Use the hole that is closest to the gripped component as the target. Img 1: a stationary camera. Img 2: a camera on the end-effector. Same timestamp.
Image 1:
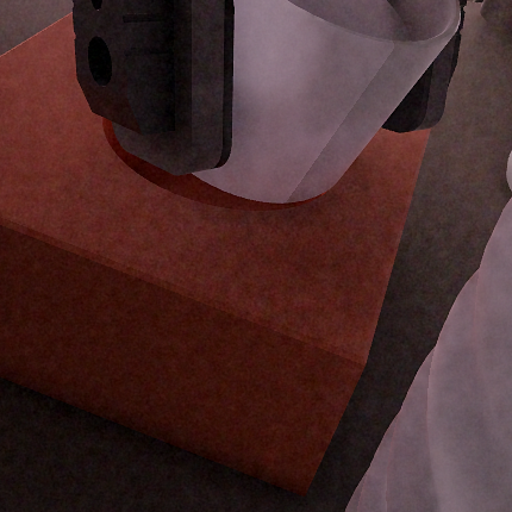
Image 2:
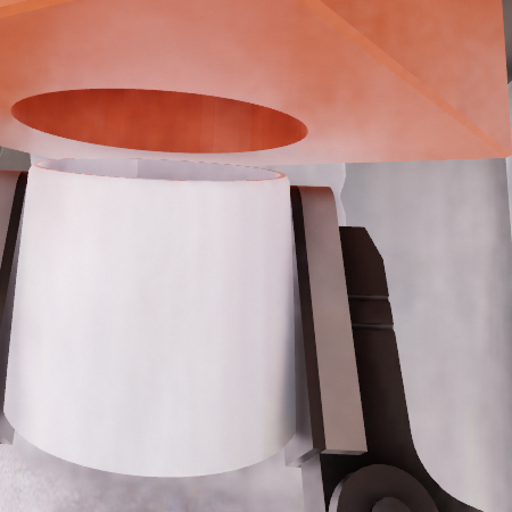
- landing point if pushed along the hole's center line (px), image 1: [239, 146]
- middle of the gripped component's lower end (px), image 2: [158, 167]
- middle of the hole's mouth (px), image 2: [157, 126]
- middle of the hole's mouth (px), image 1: [226, 136]
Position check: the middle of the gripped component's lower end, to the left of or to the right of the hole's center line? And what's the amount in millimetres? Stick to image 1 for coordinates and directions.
3 mm right
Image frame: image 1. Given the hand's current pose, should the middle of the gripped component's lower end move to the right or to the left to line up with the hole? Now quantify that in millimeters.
3 mm left
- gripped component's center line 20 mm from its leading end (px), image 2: [153, 298]
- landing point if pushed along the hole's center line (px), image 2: [160, 131]
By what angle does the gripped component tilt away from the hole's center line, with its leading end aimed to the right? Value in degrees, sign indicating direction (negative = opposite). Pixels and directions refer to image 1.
-9.8
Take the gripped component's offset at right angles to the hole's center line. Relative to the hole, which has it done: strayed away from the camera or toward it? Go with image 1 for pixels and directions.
toward
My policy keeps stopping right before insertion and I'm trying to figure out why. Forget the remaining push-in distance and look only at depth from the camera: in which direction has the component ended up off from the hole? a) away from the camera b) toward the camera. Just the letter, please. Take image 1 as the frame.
b
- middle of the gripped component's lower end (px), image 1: [245, 120]
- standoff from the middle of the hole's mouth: 6 mm
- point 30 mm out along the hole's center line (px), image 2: [142, 336]
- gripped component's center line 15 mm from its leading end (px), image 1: [278, 54]
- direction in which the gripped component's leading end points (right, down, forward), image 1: [-0.41, 0.60, 0.69]
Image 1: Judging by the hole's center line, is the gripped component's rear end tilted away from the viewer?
no
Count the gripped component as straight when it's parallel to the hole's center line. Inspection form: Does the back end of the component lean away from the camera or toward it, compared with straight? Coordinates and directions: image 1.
The back end leans 8.8° toward the camera.
